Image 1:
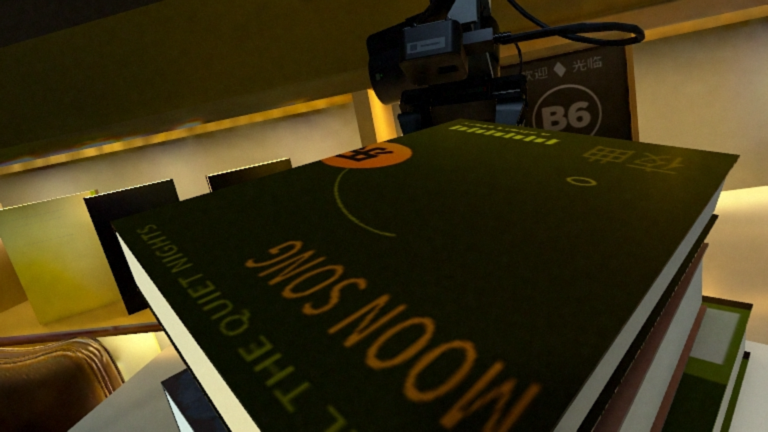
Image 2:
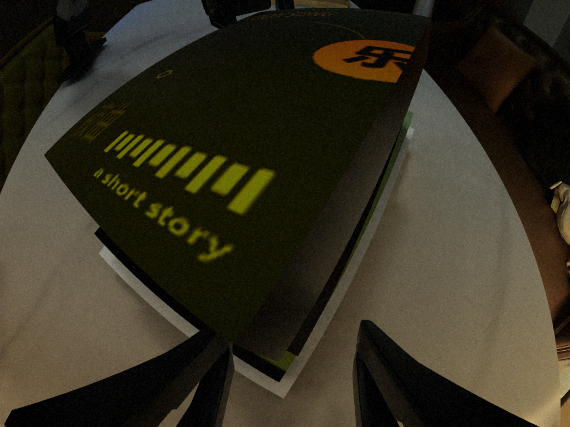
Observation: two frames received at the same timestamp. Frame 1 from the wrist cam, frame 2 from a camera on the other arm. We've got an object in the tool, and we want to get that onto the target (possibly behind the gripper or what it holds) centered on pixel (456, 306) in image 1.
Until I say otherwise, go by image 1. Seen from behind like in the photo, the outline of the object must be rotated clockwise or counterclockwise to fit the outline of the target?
counterclockwise
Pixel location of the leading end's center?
(452, 251)
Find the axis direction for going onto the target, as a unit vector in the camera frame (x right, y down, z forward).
[0.19, 0.95, 0.24]
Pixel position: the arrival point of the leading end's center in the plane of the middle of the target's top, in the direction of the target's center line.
(460, 306)
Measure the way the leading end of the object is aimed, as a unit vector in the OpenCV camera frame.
[0.05, 0.90, 0.43]
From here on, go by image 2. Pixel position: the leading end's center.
(268, 93)
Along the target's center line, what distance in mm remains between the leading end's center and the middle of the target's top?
27.2 mm
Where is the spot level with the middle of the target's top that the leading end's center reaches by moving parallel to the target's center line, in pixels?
(269, 128)
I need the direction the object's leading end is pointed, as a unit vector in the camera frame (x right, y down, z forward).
[0.17, 0.59, 0.79]
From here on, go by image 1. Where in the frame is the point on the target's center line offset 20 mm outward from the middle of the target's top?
(449, 266)
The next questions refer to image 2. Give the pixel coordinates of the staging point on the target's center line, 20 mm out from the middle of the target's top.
(272, 103)
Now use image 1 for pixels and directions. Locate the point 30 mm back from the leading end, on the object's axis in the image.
(454, 187)
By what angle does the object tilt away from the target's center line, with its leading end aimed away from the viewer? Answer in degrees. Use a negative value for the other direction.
10
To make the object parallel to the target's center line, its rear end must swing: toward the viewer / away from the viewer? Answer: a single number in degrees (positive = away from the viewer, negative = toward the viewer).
10
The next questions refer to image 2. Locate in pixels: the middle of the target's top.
(273, 127)
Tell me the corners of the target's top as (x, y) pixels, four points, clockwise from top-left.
(86, 205), (264, 44), (413, 92), (298, 357)
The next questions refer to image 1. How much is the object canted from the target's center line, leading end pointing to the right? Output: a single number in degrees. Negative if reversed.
-9
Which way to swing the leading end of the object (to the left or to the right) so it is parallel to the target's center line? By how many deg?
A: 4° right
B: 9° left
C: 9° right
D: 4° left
C
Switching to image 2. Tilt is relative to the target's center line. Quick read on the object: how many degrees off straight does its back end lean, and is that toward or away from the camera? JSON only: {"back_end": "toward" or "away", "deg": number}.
{"back_end": "away", "deg": 9}
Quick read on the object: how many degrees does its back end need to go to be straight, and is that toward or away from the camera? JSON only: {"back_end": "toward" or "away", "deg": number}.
{"back_end": "toward", "deg": 9}
